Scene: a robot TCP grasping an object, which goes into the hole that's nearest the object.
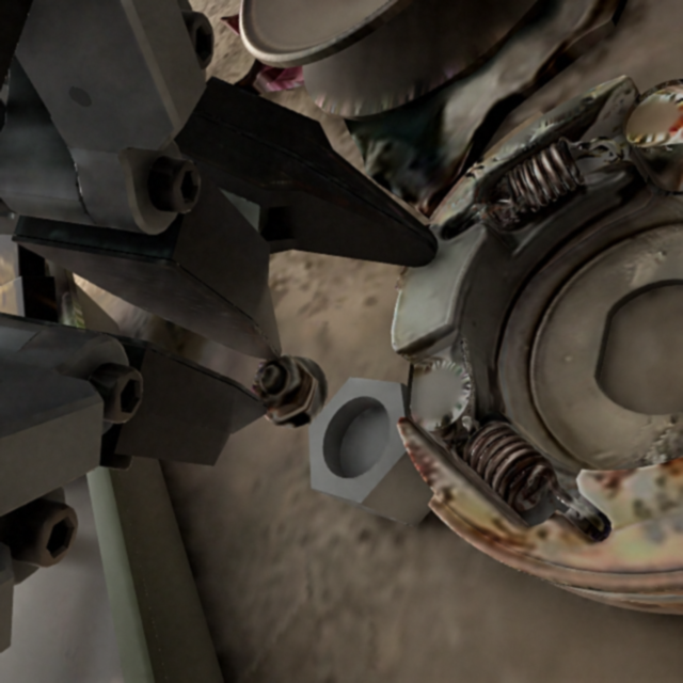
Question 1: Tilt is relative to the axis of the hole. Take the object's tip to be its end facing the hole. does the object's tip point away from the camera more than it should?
yes
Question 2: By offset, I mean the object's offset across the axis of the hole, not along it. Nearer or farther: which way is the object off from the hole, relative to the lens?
Nearer
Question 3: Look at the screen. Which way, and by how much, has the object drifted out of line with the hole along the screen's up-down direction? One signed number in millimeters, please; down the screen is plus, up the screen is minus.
-2 mm
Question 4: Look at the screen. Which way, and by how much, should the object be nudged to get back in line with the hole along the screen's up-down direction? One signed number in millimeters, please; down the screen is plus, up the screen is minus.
+2 mm
